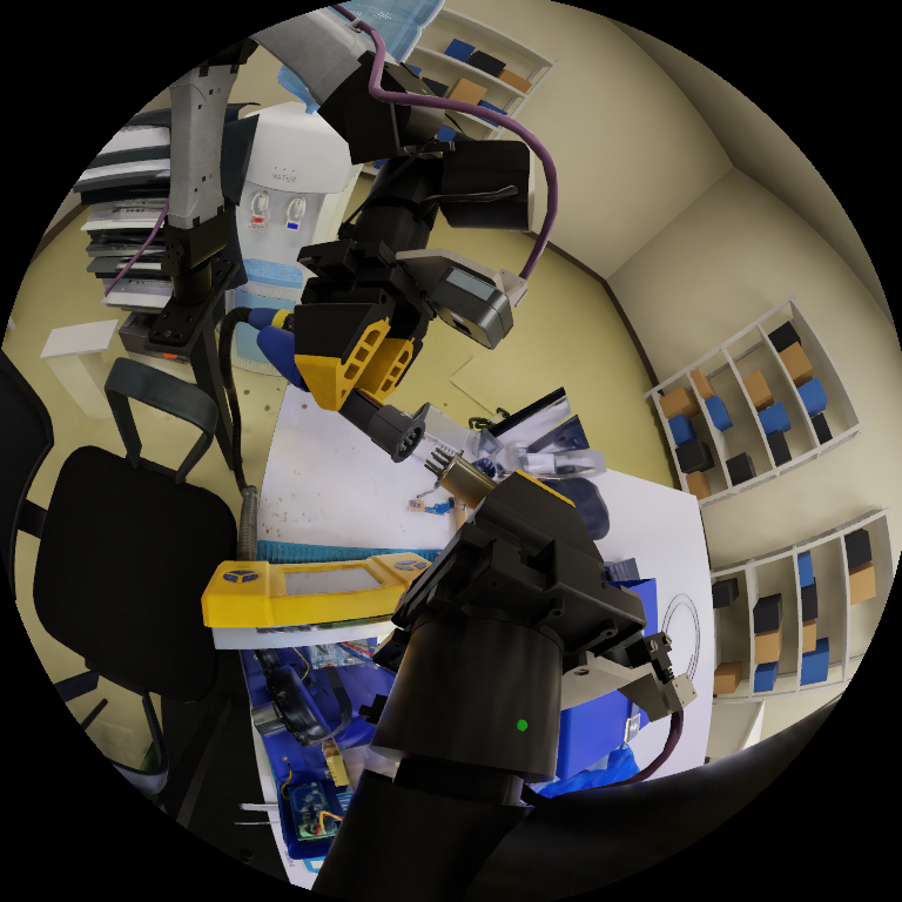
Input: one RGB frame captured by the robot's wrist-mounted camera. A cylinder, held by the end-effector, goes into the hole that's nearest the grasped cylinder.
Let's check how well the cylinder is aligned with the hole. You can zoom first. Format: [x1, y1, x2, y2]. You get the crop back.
[370, 400, 500, 530]
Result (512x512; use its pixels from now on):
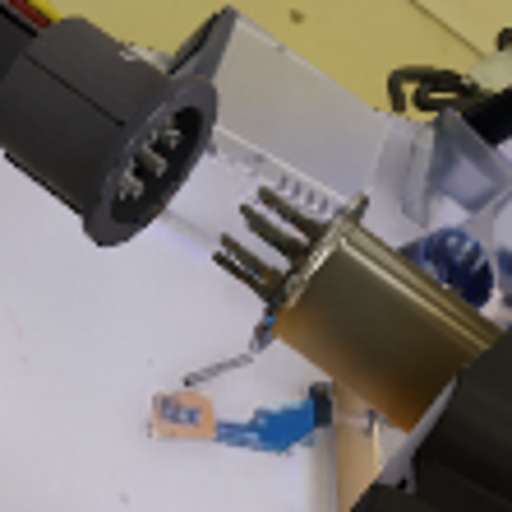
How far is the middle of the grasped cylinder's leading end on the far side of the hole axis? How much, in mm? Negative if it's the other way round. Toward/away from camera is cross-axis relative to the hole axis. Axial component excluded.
1.9
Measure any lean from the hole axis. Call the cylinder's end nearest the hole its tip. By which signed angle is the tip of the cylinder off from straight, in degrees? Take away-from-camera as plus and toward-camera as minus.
-5°
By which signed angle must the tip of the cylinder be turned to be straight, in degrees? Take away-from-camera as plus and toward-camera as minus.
+5°
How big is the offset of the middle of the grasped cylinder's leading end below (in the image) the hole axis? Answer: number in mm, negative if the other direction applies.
-0.5
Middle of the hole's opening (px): (158, 167)
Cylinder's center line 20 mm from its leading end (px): (345, 301)
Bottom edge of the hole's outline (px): (117, 224)
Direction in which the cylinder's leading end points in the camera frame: [-0.80, -0.58, 0.13]
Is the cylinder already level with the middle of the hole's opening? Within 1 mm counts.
No
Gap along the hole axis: 14.7 mm
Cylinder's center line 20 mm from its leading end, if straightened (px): (345, 298)
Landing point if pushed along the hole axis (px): (163, 166)
